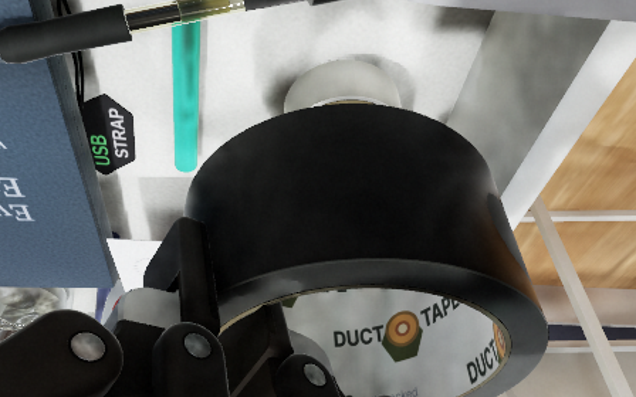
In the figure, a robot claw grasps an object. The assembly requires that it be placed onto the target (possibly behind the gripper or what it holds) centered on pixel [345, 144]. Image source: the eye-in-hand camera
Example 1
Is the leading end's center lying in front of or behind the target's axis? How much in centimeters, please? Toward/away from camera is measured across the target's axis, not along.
1.4 cm in front
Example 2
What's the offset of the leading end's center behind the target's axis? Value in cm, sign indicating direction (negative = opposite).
-1.4
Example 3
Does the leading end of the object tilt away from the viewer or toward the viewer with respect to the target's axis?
away
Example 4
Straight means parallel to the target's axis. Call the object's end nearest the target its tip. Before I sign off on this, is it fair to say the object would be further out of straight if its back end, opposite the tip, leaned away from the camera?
No
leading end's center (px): (338, 221)
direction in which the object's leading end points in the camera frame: [-0.01, -0.76, 0.65]
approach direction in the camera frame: [-0.02, -0.77, 0.63]
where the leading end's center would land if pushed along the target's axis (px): (328, 118)
